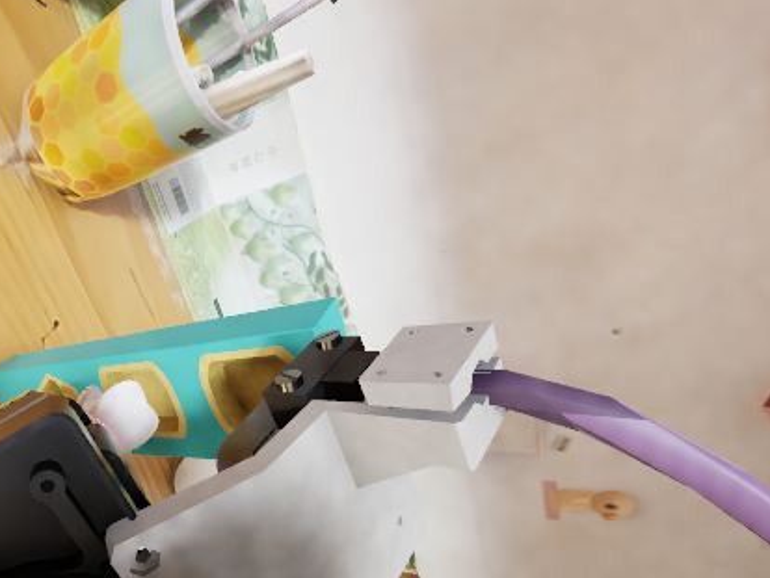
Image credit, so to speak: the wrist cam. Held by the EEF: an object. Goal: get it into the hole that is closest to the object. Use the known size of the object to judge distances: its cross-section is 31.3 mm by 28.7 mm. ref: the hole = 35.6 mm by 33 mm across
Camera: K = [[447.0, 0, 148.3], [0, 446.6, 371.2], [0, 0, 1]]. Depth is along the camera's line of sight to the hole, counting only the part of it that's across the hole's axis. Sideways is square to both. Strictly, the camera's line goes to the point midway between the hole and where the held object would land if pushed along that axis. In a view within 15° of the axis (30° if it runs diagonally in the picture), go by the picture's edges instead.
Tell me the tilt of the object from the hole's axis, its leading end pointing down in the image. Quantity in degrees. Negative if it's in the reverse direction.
-0.9
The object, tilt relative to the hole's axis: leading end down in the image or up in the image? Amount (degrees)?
Up, 0.9 degrees
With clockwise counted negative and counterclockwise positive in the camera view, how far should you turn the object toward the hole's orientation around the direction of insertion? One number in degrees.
-4.8°
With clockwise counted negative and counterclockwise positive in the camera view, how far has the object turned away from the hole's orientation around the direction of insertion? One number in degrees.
+4.8°
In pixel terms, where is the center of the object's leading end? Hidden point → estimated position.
(127, 402)
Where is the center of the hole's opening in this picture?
(141, 401)
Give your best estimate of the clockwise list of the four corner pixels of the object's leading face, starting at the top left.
(94, 384), (137, 378), (163, 422), (118, 423)
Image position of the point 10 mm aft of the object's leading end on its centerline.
(113, 416)
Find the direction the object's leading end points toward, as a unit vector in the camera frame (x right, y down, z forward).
[0.58, -0.55, 0.60]
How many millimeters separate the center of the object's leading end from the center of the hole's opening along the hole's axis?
4.8 mm
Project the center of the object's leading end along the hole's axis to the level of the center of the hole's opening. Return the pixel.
(133, 397)
